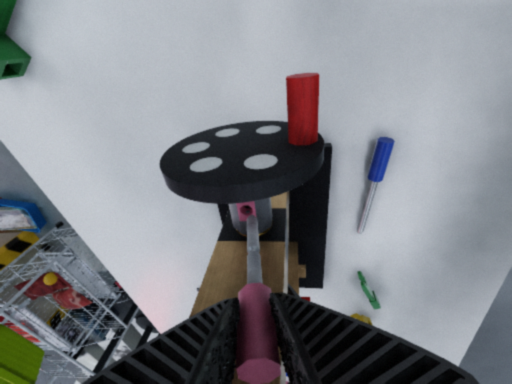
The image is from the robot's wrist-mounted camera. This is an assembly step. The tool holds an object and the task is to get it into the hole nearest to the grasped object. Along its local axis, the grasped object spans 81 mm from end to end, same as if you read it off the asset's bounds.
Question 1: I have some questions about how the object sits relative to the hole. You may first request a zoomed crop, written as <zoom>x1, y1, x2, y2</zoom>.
<zoom>210, 180, 310, 280</zoom>
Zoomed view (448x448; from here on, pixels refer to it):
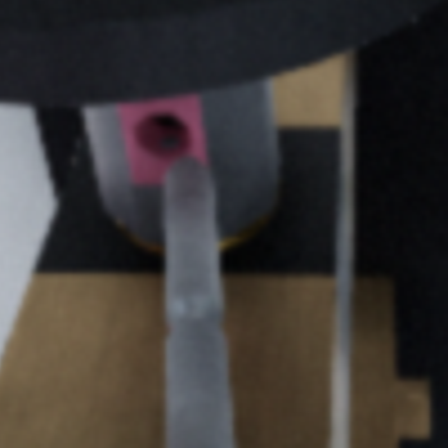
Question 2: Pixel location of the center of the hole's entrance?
(163, 137)
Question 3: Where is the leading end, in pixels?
(187, 165)
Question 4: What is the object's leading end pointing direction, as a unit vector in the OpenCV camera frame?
[-0.04, -0.43, 0.90]
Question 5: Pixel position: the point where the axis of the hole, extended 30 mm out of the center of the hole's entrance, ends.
(120, 304)
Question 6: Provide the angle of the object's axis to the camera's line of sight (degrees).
31
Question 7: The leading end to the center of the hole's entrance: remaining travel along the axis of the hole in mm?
5 mm
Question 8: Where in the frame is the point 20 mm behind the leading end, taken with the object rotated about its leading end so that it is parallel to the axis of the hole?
(162, 276)
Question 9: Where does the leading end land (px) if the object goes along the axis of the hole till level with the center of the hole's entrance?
(192, 142)
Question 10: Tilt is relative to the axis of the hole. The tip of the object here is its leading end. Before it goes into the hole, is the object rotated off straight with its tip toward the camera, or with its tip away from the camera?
It's rotated with its tip away from the camera.
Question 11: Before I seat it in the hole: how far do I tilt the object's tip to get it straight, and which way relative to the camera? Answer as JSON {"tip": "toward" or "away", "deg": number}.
{"tip": "toward", "deg": 10}
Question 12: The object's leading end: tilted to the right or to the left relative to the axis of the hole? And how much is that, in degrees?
8 deg left
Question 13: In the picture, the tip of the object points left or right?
left
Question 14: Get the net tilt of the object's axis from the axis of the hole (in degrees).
13
